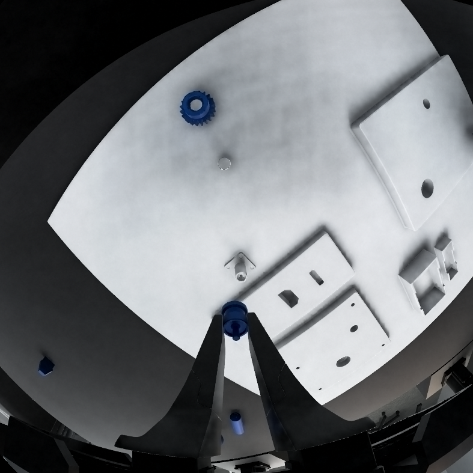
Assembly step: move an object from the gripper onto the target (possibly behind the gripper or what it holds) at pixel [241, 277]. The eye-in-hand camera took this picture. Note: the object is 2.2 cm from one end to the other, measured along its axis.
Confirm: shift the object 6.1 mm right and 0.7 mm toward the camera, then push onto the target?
Yes. It's already straight, so go ahead.
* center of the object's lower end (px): (234, 310)
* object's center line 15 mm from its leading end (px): (235, 328)
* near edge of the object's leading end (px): (233, 300)
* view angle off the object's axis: 38°
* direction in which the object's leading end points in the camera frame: [-0.12, -0.32, 0.94]
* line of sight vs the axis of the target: 29°
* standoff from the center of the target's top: 36.9 mm
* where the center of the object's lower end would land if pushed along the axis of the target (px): (232, 278)
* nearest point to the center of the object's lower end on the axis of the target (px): (245, 308)
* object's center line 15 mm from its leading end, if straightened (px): (235, 328)
